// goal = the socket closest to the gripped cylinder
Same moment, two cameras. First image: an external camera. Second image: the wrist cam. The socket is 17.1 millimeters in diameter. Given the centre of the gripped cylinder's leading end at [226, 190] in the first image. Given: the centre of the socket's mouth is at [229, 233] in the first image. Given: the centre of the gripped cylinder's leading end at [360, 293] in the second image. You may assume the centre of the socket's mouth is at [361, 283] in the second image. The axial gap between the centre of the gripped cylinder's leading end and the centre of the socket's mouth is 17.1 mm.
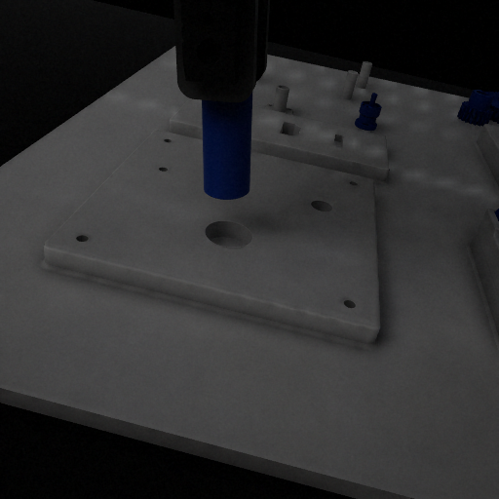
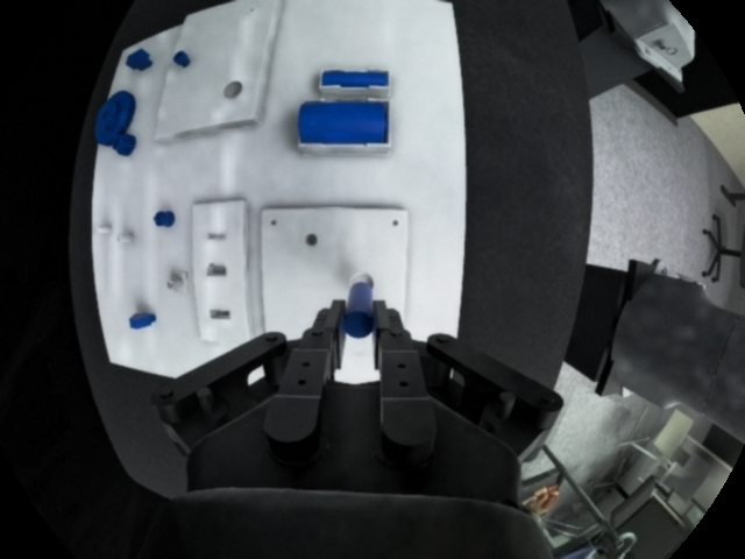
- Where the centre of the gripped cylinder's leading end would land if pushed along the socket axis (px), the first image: [220, 231]
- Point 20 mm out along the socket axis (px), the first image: [237, 185]
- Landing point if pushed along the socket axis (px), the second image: [361, 288]
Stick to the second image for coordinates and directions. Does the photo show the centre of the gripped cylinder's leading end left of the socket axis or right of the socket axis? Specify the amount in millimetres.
0 mm
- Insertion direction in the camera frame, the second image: [-0.04, -0.16, 0.99]
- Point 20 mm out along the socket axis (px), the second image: [361, 289]
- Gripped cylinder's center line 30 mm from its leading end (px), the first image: [227, 104]
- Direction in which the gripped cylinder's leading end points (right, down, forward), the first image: [-0.03, 0.85, 0.53]
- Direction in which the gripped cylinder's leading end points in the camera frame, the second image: [-0.01, -0.30, 0.95]
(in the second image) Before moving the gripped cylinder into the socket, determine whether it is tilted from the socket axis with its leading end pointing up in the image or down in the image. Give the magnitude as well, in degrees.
Up, 8 deg
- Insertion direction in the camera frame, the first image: [-0.16, 0.81, 0.56]
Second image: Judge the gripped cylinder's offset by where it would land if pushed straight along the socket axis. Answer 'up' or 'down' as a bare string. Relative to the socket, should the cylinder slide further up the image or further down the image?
up
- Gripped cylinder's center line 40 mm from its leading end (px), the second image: [359, 318]
